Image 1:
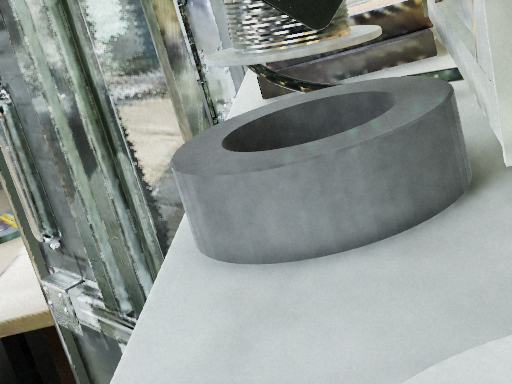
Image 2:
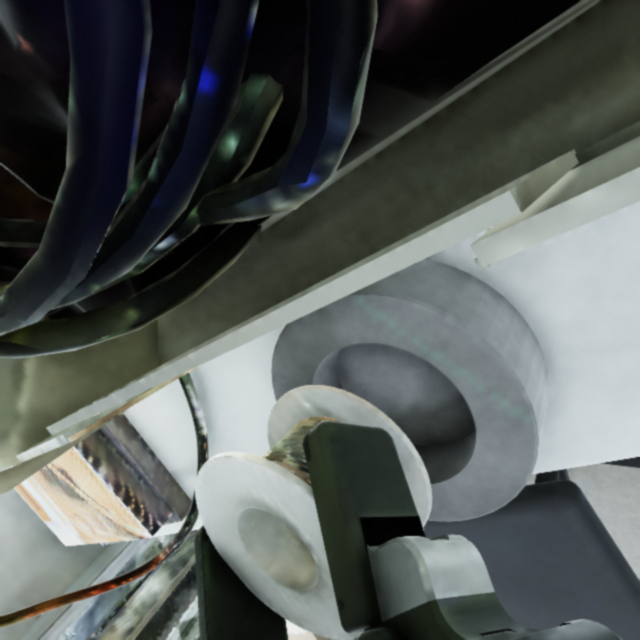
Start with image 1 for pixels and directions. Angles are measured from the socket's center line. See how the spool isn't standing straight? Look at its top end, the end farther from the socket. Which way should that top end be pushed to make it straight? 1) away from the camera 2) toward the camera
2

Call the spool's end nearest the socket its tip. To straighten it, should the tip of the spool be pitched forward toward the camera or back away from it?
The tip should be pitched back away from the camera.

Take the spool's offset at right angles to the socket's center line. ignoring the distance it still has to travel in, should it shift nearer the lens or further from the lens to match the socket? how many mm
nearer the lens, 6 mm

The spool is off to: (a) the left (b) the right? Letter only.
b

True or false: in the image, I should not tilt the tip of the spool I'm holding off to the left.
True

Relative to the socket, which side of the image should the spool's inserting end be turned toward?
Right
